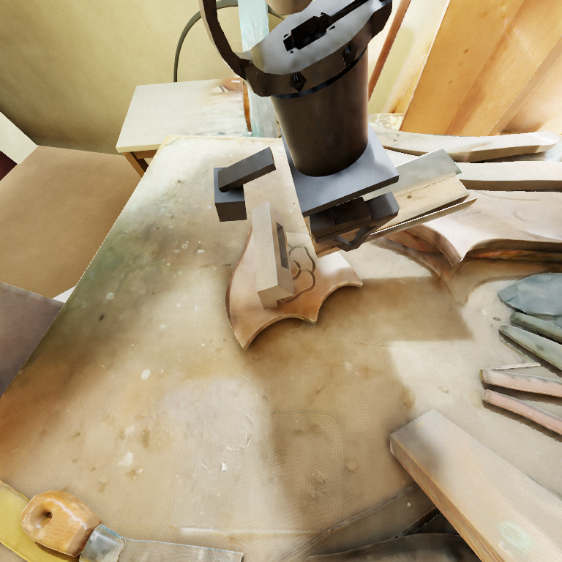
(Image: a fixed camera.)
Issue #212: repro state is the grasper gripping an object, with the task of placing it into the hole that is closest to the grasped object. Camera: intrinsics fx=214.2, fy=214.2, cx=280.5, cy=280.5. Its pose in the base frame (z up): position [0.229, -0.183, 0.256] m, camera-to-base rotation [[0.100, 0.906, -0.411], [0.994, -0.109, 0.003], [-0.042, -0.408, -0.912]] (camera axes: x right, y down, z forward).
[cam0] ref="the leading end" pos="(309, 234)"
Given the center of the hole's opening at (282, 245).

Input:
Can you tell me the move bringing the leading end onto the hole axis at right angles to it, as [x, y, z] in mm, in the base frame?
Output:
[0.3, 0.0, 0.0]
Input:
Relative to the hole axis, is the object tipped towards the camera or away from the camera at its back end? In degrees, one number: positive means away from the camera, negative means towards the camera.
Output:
12
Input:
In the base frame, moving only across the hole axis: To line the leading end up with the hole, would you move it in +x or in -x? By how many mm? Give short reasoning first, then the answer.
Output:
Move down in the image ≈ 0.2 mm, along [0.81, 0.27, -0.53]
Move away from the camera ≈ -0.2 mm, along [-0.59, 0.36, -0.72]
x: 0.2 × 0.81 + -0.2 × -0.59 = 0.3 mm
=> 0.3 mm +x
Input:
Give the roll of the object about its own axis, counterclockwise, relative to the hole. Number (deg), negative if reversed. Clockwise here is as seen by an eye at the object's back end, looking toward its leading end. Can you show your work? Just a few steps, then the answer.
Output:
Across its leading end, its midline runs from (302, 213) to (316, 257)
Matched to the hole, that would run from (302, 213) to (316, 256)
So it's rolled about 1° counterclockwise
=> 1
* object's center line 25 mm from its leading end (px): (329, 226)
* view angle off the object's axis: 89 deg
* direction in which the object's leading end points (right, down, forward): [-0.92, 0.32, 0.21]
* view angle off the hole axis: 69 deg
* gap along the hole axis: 36.3 mm
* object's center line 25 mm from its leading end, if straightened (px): (329, 225)
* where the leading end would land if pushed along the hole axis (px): (282, 244)
